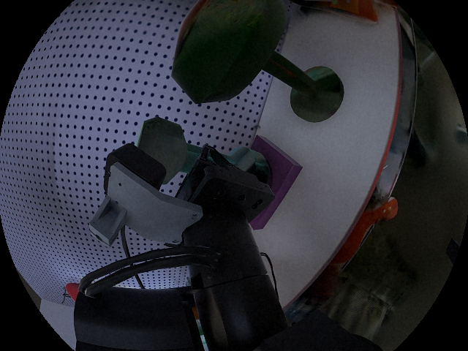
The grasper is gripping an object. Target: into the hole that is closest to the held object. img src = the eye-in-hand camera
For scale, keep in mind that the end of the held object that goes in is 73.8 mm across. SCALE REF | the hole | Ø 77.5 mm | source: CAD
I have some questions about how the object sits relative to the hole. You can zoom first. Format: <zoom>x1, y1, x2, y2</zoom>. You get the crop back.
<zoom>130, 40, 330, 240</zoom>
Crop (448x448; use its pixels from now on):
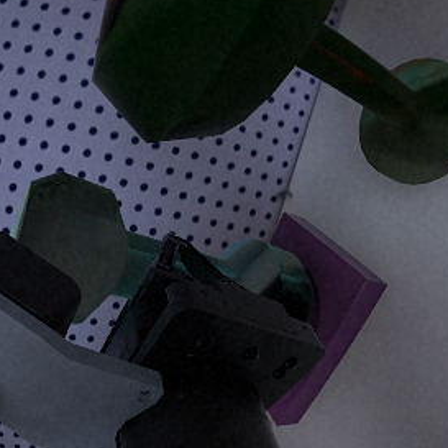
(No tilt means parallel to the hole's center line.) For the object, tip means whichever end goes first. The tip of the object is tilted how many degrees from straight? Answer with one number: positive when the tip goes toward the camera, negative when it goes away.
-9°
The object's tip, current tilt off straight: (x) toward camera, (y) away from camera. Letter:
y
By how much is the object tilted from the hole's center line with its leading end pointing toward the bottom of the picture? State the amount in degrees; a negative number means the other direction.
+5
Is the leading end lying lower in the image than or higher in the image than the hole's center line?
higher
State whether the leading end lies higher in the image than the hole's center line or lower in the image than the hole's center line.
higher
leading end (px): (278, 303)
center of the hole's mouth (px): (283, 312)
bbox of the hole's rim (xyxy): [253, 261, 320, 364]
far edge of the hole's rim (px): (254, 308)
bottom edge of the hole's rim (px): (277, 363)
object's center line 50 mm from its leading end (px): (227, 290)
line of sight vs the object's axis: 43°
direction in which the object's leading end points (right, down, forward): [0.75, 0.17, 0.64]
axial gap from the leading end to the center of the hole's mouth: 6 mm
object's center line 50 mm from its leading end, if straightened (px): (220, 296)
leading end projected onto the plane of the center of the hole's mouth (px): (284, 303)
